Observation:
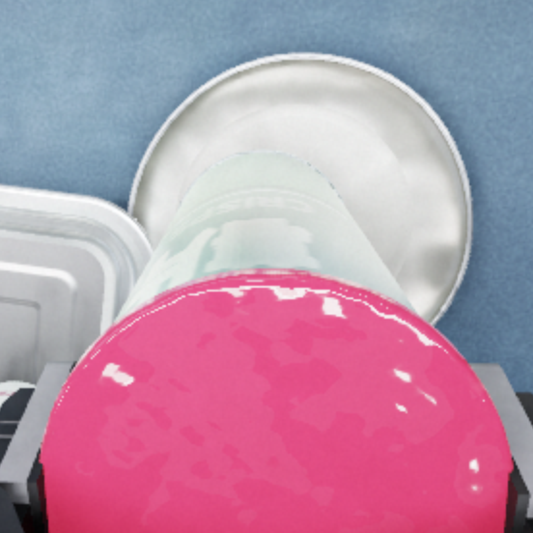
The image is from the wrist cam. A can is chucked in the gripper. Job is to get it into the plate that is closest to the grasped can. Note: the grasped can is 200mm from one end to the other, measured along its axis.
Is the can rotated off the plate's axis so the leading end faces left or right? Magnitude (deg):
0 degrees
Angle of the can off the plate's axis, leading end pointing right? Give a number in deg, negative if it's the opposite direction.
0
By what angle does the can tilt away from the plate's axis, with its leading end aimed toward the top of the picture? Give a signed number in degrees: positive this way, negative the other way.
0
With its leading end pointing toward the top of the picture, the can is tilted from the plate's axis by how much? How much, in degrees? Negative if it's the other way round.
0
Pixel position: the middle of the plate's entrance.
(296, 232)
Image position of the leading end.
(260, 237)
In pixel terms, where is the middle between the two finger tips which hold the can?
(266, 403)
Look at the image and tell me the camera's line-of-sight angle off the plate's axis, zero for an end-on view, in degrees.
11
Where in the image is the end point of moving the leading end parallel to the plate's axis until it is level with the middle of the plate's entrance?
(260, 233)
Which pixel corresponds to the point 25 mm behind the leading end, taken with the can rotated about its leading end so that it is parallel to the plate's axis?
(260, 251)
